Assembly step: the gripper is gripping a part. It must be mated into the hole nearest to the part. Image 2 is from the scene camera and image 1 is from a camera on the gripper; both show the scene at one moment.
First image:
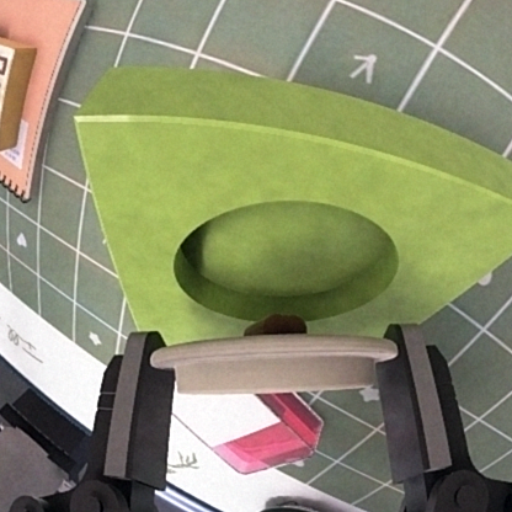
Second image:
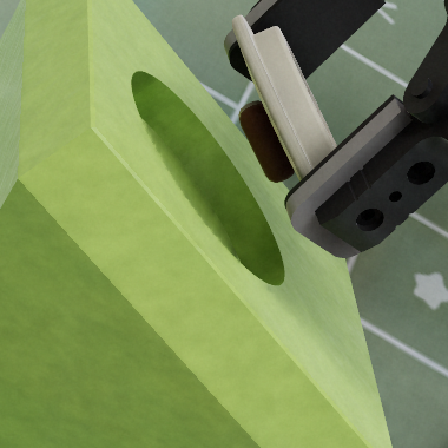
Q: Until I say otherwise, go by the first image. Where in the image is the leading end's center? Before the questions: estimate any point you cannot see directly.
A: (272, 320)

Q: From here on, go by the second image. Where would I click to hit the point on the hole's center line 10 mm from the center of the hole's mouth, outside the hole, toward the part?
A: (242, 154)

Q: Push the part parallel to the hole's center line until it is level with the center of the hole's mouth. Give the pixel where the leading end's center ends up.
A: (206, 180)

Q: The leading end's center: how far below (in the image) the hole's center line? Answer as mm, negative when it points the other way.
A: 0

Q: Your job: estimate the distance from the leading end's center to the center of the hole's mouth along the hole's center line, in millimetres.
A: 14

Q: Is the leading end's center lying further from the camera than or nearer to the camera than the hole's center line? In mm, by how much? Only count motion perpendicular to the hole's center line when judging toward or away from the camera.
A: 5 mm nearer

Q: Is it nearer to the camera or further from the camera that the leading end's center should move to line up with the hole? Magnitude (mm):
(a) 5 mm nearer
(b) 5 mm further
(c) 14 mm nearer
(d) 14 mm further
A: b

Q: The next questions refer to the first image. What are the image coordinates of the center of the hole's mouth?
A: (286, 278)

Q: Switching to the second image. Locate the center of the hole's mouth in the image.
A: (209, 177)

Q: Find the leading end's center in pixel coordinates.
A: (252, 148)

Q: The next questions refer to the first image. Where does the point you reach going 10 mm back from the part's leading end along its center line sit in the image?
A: (274, 359)

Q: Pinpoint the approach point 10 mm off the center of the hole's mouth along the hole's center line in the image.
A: (287, 310)

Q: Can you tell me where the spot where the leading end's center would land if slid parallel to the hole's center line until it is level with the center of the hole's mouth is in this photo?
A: (272, 273)

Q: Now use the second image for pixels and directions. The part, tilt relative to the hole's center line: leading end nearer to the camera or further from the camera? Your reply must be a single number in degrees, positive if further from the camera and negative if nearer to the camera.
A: -8

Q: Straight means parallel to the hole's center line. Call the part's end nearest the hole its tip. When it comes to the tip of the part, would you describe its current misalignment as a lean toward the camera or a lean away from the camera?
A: Toward

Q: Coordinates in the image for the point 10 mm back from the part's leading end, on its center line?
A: (290, 130)

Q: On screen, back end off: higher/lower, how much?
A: Lower, 9°

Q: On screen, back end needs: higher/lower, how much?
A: Higher, 9°

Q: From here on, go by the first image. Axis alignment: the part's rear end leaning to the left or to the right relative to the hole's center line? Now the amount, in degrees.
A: 1° right
